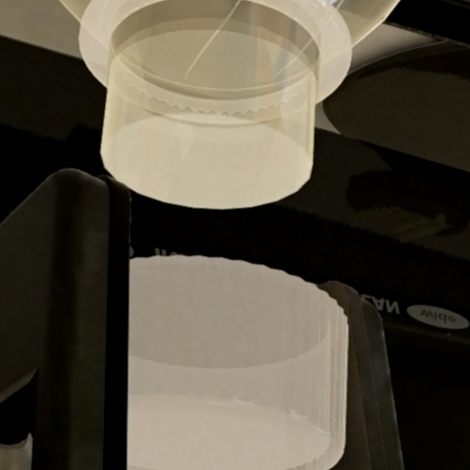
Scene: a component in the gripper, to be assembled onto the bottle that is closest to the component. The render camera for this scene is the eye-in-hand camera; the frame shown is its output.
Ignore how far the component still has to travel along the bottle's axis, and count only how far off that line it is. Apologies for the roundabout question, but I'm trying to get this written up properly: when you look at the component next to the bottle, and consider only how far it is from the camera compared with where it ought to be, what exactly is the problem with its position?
It's too close to the camera
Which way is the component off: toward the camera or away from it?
Toward the camera, 7 mm.
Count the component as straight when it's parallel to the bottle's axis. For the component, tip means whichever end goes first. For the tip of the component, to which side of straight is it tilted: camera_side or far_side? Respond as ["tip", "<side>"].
["tip", "far_side"]
